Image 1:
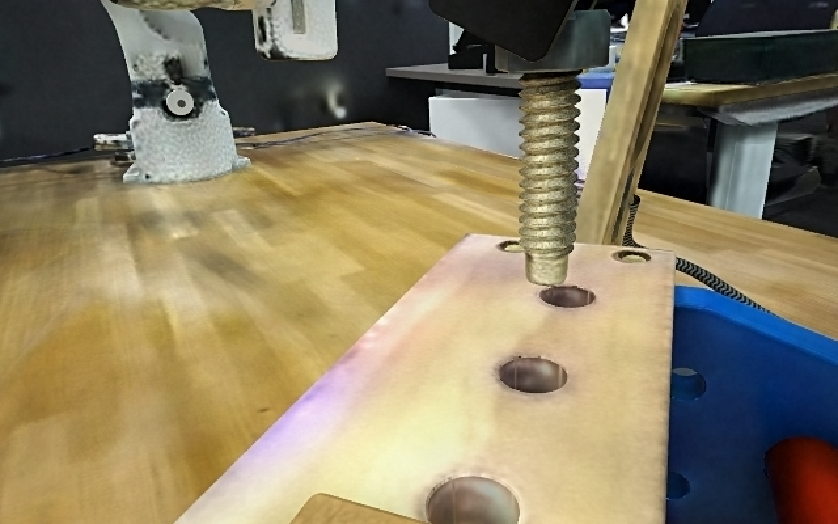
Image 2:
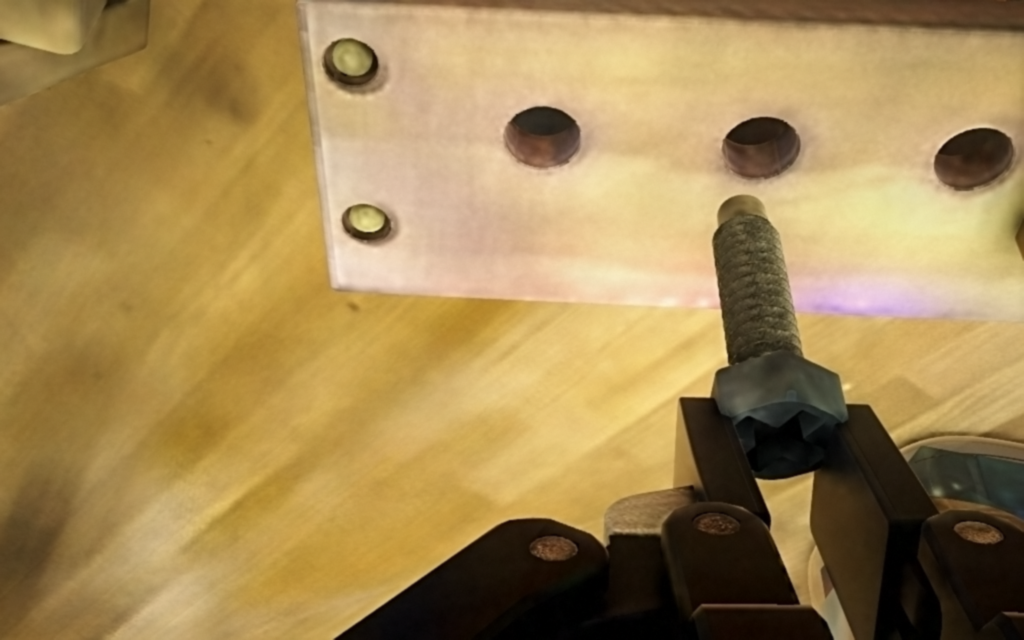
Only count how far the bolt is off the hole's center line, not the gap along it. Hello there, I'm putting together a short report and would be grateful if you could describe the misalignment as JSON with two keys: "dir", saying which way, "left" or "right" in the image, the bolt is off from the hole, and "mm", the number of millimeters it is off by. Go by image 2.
{"dir": "left", "mm": 5.1}
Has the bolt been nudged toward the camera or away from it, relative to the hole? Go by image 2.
Toward it
